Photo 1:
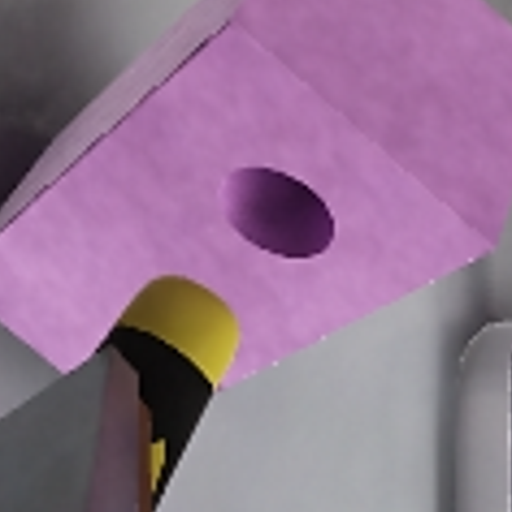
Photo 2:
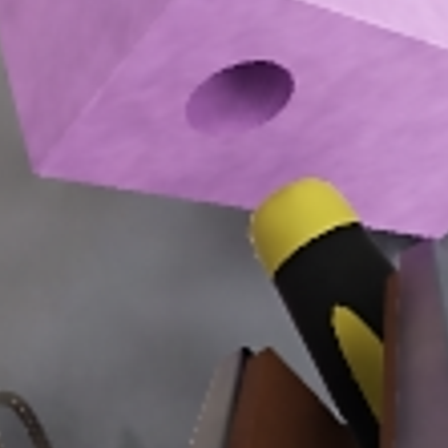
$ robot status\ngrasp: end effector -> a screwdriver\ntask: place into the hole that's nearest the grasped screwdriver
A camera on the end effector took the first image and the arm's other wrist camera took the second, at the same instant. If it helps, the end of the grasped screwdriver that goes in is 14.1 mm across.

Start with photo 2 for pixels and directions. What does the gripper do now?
Swing the screwdriver's rear end 10 degrees to the left and 10 degrees nearer to the camera, pivoting on its leading end. Move the screwdriver 4 mm nearer to the camera. Then push it straight in.
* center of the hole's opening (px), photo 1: [275, 213]
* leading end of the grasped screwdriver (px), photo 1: [203, 294]
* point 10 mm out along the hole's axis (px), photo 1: [244, 271]
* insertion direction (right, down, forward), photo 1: [0.41, -0.57, 0.71]
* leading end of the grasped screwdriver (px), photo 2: [281, 196]
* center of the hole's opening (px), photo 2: [240, 99]
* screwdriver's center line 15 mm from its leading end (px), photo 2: [341, 291]
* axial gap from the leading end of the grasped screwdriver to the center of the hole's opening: 14 mm
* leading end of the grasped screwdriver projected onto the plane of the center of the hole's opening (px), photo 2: [247, 113]
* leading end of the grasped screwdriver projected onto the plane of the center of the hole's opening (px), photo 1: [249, 211]
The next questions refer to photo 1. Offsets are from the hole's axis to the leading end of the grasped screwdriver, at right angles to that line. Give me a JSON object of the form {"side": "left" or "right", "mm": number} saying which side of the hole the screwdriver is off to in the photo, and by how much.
{"side": "left", "mm": 3}
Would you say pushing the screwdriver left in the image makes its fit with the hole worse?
Yes
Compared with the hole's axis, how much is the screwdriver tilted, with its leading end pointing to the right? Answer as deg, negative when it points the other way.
3
